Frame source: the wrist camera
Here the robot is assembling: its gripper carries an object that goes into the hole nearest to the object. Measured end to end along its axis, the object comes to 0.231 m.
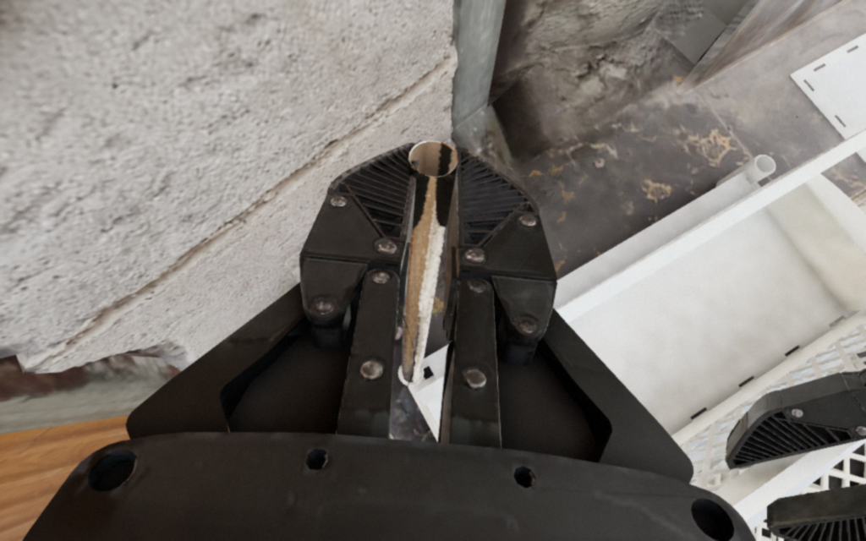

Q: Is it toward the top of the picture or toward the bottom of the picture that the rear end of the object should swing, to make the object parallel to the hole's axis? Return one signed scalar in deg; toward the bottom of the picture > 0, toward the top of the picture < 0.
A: 16

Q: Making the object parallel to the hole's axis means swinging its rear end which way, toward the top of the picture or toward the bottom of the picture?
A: down

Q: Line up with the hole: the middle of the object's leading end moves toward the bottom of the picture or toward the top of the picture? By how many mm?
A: 0 mm

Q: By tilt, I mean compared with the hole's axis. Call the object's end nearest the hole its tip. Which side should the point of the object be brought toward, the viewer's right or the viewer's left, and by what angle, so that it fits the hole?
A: The viewer's right, 2°

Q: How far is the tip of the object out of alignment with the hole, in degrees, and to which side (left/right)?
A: 2 degrees, left
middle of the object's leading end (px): (411, 372)
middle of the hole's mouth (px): (411, 372)
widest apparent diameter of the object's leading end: 20 px
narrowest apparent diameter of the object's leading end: 20 px
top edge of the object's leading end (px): (411, 362)
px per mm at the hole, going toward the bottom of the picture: 1.3
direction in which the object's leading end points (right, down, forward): [-0.07, 0.50, 0.87]

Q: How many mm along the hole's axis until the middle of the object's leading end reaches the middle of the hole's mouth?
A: Unclear from nearly end-on: roughly 0 to 34 mm. A side view would settle it.
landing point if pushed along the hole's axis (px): (411, 372)
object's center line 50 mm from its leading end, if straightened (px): (410, 371)
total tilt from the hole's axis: 16°
